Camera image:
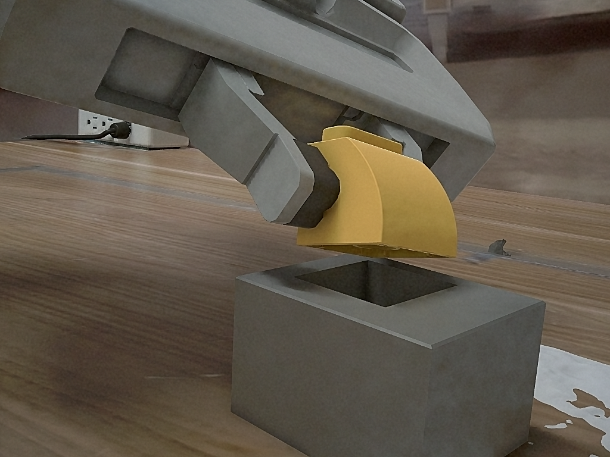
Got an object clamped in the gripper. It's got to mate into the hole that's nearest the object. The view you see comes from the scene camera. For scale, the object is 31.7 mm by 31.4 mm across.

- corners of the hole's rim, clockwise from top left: [292, 276], [368, 260], [458, 285], [385, 307]
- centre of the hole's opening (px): [375, 281]
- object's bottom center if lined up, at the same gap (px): [378, 250]
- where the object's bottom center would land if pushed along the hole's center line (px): [373, 282]
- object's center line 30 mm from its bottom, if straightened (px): [384, 143]
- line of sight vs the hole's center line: 74 deg
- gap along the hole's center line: 0.0089 m
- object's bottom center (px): [375, 251]
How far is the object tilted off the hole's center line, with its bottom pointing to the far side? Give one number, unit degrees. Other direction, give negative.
-19
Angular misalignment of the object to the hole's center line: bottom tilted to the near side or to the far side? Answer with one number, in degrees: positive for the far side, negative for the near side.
-19
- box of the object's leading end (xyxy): [295, 243, 456, 258]
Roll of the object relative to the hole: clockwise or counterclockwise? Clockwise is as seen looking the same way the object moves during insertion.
clockwise
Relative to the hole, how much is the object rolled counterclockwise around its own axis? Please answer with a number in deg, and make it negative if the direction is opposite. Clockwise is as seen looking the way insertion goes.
-4
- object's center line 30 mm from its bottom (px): [383, 145]
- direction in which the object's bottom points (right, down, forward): [-0.09, 0.99, -0.12]
